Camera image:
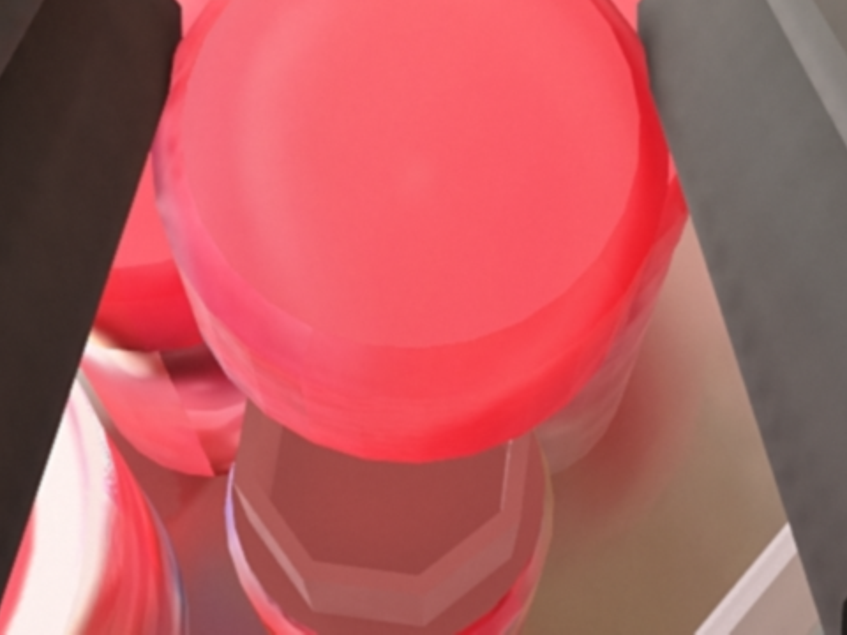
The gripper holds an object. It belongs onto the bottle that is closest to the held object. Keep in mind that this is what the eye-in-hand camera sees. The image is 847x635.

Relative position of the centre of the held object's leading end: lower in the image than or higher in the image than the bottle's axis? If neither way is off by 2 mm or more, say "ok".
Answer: Higher
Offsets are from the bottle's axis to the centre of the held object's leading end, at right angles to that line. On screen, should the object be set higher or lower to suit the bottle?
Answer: lower
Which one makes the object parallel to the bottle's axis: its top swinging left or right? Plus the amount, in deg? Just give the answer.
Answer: 0°
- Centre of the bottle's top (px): (384, 440)
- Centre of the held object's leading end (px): (411, 232)
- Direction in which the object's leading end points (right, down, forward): [-0.02, 0.43, 0.90]
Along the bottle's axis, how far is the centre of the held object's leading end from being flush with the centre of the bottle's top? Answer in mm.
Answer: Unclear from nearly end-on: roughly 22 to 40 mm. A side view would help.
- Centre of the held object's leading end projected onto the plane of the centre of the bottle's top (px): (414, 366)
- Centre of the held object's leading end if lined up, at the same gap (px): (375, 321)
